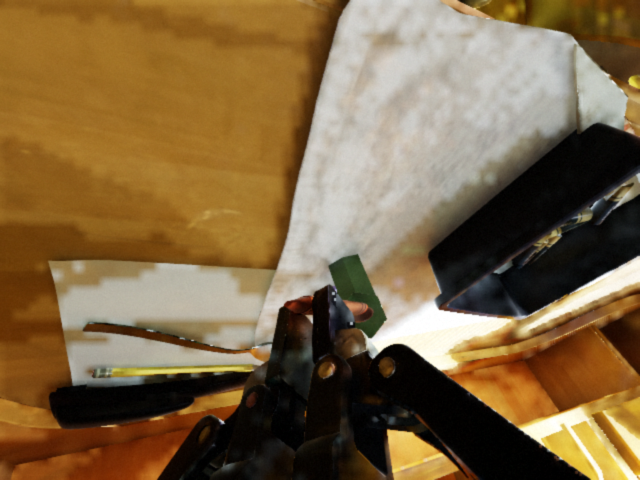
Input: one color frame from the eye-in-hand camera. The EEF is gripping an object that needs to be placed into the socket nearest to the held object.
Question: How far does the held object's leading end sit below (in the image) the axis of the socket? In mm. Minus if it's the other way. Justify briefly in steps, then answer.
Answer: Leading end at (359, 309), socket at (362, 314)
Gap along the axis ≈ 2.0 mm
Pushed straight in, it lands at (359, 309)
Its miss has a component of 5.7 px up in the image
Scale that way ≈ 1.64 px/mm
Offset = 5.7 / 1.64 = 3.5 mm
=> -3.5
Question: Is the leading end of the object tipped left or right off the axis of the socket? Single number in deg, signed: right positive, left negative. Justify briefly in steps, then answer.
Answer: Leading end at (359, 309)
50 mm back along its center line: (325, 306)
If it were straight, that would be at (353, 308)
The difference has a component of 28.4 px left
At about 2.11 px/mm, that's 28.4 / 2.11 = 13.5 mm
Its tail end leans asin(13.5 / 50) = 16° that way, so its leading end points right
=> 16
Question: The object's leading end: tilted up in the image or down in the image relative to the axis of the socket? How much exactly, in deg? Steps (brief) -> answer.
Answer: Leading end at (359, 309)
50 mm back along its center line: (325, 306)
If it were straight, that would be at (353, 308)
The difference has a component of 1.6 px up in the image
At about 2.17 px/mm, that's 1.6 / 2.17 = 0.7 mm
Its tail end leans asin(0.7 / 50) = 1° that way, so its leading end points down in the image
=> 1° down
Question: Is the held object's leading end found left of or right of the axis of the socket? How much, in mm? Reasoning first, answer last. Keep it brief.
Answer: Leading end at (359, 309), socket at (362, 314)
Gap along the axis ≈ 2.0 mm
Pushed straight in, it lands at (359, 309)
Its miss has a component of 2.7 px left
Scale that way ≈ 1.61 px/mm
Offset = 2.7 / 1.61 = 1.7 mm
=> 1.7 mm left
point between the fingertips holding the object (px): (316, 311)
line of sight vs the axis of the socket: 2°
